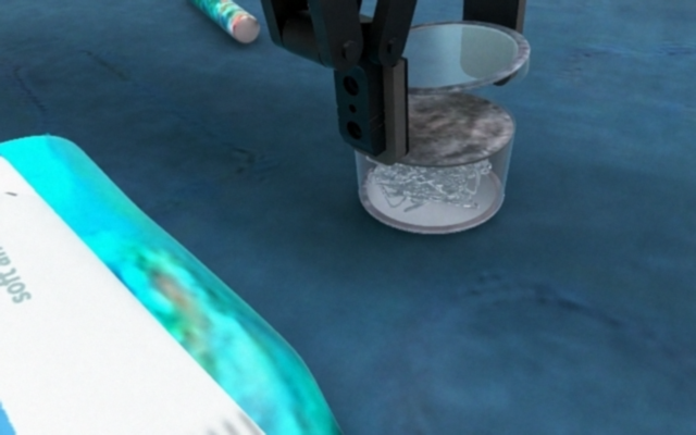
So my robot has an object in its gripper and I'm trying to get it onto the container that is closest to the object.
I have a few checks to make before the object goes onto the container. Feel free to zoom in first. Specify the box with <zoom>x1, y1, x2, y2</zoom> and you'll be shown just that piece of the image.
<zoom>280, 0, 580, 300</zoom>
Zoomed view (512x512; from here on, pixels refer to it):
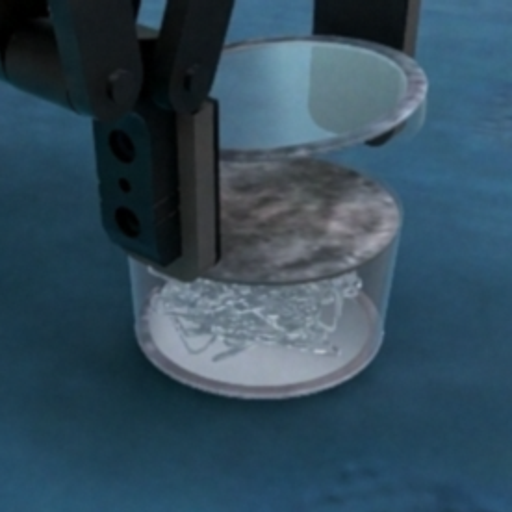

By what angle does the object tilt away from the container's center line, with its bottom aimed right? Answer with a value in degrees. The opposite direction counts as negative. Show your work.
Bottom at (272, 118)
10 mm back along its center line: (269, 71)
If it were straight, that would be at (274, 71)
The difference has a component of 4.9 px left
At about 5.08 px/mm, that's 4.9 / 5.08 = 1.0 mm
Its tail end leans asin(1.0 / 10) = 6° that way, so its bottom points right
Answer: 6

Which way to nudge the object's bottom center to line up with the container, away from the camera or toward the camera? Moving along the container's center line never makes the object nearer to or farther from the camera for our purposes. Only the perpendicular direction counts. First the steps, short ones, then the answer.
Bottom at (272, 118), container at (261, 211)
Gap along the axis ≈ 19.4 mm
Pushed straight on, it lands at (269, 203)
Its miss has a component of 8.1 px away from the camera
Scale that way ≈ 2.22 px/mm
Offset = 8.1 / 2.22 = 3.6 mm
Answer: toward

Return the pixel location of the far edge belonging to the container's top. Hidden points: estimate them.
(264, 151)

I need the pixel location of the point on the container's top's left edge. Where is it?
(124, 208)

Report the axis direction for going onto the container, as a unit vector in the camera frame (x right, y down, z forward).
[0.04, 0.81, 0.59]

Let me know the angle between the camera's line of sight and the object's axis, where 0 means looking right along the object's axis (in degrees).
66 degrees

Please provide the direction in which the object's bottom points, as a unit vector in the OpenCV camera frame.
[0.14, 0.80, 0.58]
